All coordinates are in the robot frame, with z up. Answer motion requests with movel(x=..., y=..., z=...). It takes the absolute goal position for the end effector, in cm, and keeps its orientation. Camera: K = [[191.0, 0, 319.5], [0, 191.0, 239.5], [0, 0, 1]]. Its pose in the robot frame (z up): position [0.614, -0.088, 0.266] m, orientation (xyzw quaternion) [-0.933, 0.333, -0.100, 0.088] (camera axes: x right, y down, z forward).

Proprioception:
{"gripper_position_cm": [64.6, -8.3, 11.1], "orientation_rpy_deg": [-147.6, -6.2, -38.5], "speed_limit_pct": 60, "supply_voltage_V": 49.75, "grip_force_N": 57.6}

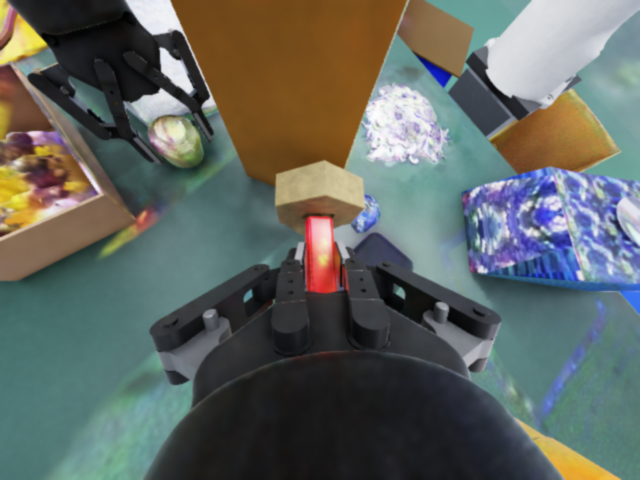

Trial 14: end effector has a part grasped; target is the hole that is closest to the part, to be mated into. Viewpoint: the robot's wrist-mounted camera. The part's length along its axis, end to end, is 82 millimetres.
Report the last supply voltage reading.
49.75 V
